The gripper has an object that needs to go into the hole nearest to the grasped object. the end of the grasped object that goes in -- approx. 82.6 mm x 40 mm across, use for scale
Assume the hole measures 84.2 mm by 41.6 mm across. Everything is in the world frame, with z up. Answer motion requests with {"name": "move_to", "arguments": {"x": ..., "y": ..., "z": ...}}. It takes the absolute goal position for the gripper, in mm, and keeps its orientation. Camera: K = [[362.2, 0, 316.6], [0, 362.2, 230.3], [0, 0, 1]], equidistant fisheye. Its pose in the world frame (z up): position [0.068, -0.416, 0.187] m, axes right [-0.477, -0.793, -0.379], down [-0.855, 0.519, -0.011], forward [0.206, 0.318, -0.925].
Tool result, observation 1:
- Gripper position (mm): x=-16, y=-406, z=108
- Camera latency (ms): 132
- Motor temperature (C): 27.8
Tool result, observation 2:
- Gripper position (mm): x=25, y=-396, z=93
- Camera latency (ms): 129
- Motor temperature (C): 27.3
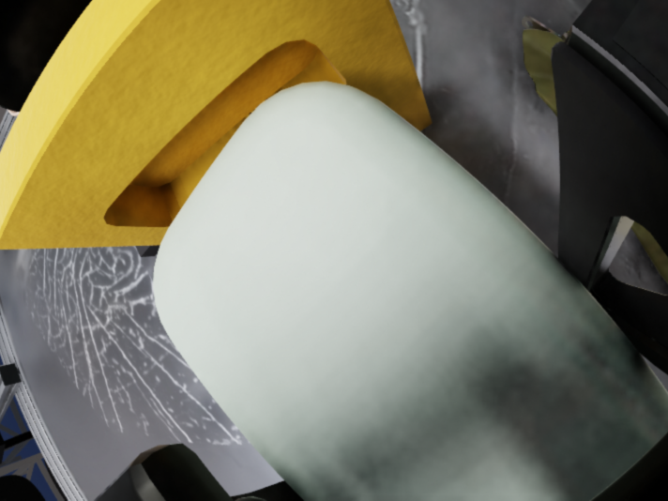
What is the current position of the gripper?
x=25, y=-396, z=93
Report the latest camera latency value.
129 ms
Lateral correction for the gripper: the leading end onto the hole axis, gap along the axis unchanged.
{"name": "move_to", "arguments": {"x": 25, "y": -397, "z": 95}}
